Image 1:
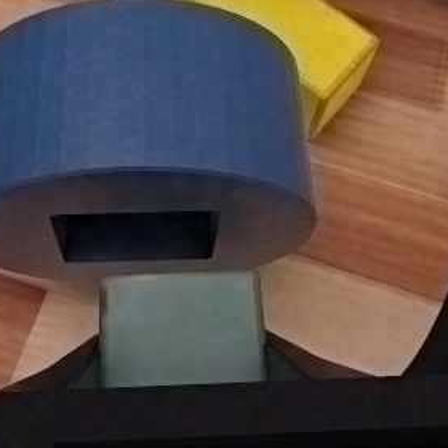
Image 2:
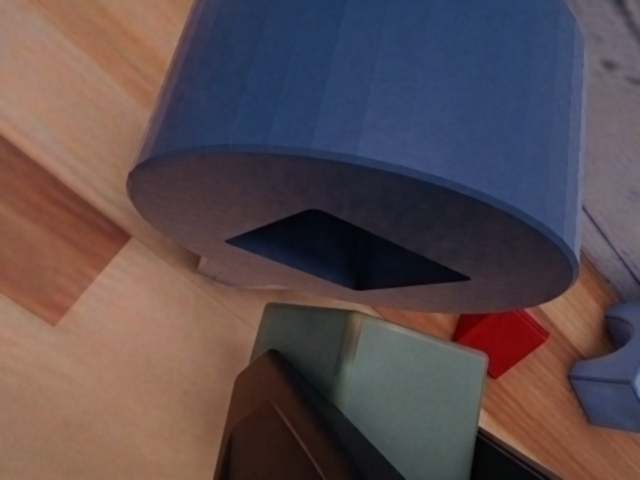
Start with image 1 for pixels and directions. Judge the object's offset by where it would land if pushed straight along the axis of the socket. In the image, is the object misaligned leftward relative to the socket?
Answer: No
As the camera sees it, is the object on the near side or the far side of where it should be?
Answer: the near side
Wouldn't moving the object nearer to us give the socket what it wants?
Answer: No
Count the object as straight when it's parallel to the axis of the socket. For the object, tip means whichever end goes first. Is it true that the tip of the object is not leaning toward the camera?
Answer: No
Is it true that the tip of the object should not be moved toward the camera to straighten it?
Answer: Yes
